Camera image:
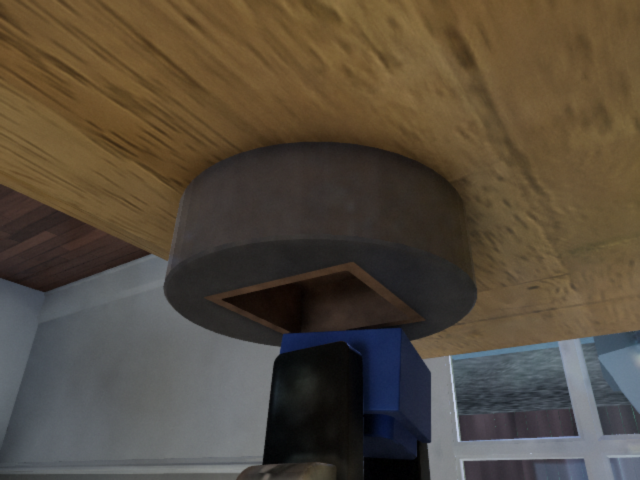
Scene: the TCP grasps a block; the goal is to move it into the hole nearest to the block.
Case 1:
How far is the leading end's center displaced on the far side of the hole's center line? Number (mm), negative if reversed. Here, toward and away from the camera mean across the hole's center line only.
+20.7
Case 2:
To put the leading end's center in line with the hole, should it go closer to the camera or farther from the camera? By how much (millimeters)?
20.7 mm closer
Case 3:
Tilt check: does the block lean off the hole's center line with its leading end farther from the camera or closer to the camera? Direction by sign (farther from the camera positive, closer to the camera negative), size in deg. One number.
+5
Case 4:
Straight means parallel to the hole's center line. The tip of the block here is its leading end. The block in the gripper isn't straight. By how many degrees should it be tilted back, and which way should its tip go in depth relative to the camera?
5°, tip toward the camera
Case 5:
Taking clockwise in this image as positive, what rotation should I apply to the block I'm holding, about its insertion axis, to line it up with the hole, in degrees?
-8°
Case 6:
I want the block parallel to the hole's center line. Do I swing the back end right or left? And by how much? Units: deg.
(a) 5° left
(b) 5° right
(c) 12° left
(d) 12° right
b
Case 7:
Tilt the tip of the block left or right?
Left
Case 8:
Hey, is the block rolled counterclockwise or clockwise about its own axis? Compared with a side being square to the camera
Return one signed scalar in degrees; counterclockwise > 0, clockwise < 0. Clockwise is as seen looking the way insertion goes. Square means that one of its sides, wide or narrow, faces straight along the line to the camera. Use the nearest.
+21
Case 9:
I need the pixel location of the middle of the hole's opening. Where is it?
[319, 309]
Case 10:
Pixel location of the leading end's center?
[359, 353]
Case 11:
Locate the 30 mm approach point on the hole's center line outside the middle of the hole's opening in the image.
[316, 445]
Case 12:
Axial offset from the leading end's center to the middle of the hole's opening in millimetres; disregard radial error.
5.0 mm
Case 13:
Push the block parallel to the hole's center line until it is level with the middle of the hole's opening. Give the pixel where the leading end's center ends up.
[359, 335]
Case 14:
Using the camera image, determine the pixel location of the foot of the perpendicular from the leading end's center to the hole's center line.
[319, 329]
